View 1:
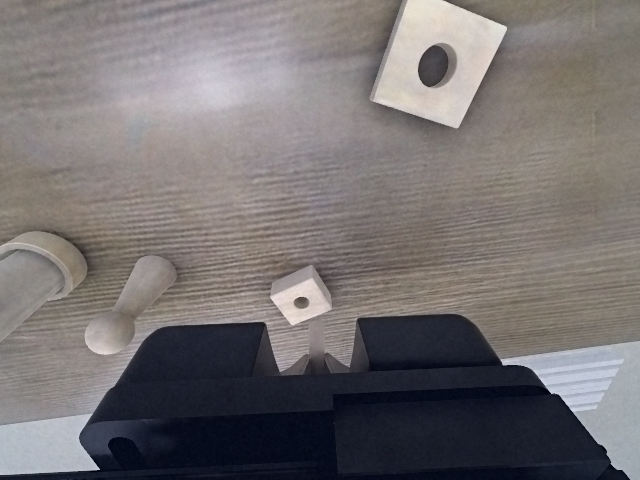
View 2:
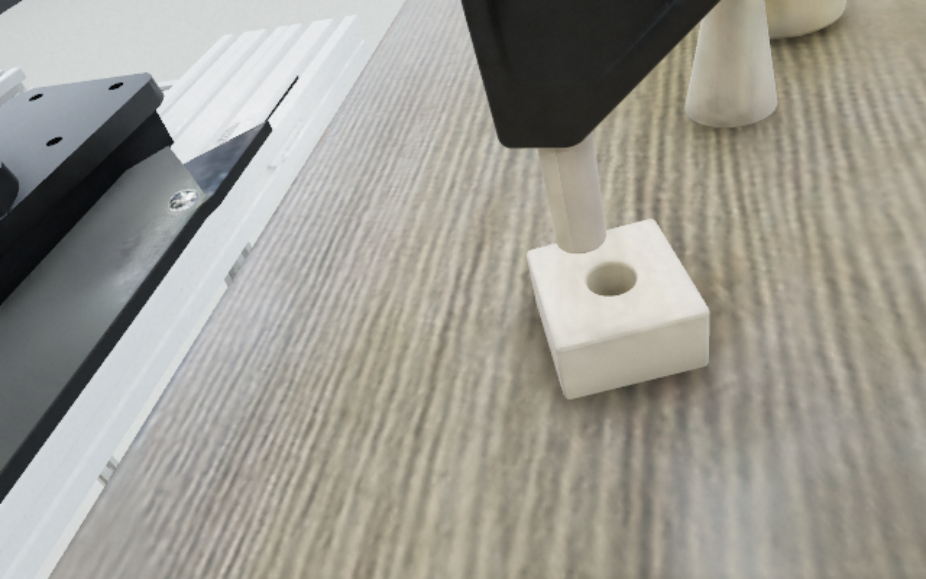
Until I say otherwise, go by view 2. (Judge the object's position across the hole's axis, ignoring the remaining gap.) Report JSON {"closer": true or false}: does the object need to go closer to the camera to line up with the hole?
{"closer": false}
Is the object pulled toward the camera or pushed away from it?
pulled
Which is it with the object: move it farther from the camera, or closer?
Move it farther from the camera, 7.5 mm.
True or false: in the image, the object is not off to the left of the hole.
False
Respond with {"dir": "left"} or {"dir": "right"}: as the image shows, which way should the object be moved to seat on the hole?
{"dir": "right"}
